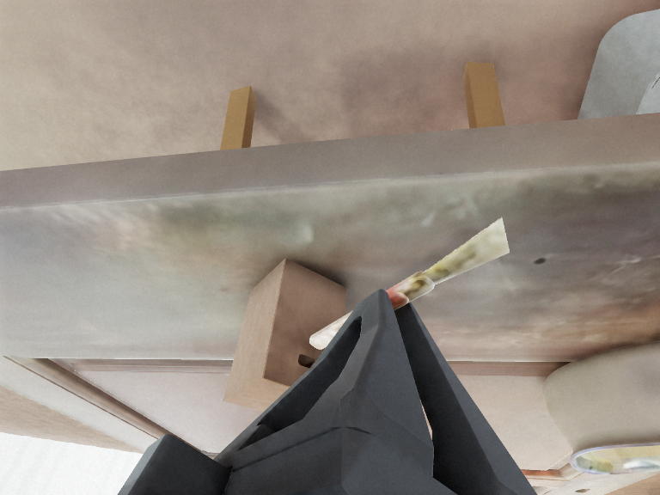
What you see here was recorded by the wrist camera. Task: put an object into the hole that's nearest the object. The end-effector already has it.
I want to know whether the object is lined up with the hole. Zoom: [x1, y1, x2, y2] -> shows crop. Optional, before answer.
[270, 290, 370, 390]
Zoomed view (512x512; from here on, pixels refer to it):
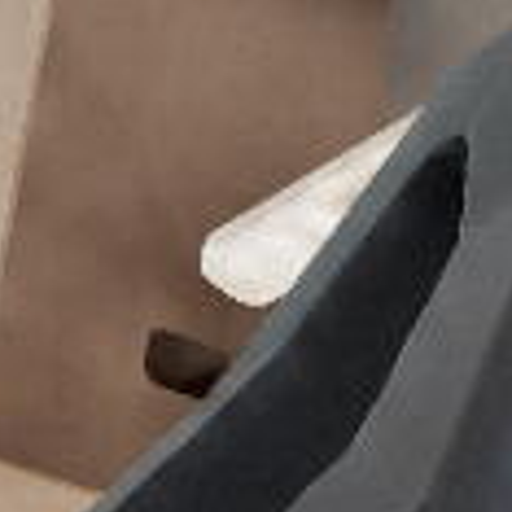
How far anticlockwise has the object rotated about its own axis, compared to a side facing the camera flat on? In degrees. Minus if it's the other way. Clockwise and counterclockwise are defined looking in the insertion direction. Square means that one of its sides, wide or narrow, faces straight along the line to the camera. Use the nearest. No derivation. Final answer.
31
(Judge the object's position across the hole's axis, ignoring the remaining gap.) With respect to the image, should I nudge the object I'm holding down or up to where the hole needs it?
down
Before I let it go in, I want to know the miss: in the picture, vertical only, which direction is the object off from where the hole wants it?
Up
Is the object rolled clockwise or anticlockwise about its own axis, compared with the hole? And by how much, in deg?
17 degrees clockwise
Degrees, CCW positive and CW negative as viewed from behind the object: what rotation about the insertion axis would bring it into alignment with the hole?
17°
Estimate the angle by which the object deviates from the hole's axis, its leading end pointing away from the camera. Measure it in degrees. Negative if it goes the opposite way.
2
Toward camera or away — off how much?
3 mm away from the camera.
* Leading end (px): (224, 275)
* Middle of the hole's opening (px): (189, 367)
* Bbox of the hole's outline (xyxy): [144, 328, 232, 406]
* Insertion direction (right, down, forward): [-0.59, 0.50, 0.63]
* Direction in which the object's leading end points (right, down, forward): [-0.58, 0.49, 0.66]
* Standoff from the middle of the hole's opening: 8 mm
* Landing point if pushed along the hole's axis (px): (179, 302)
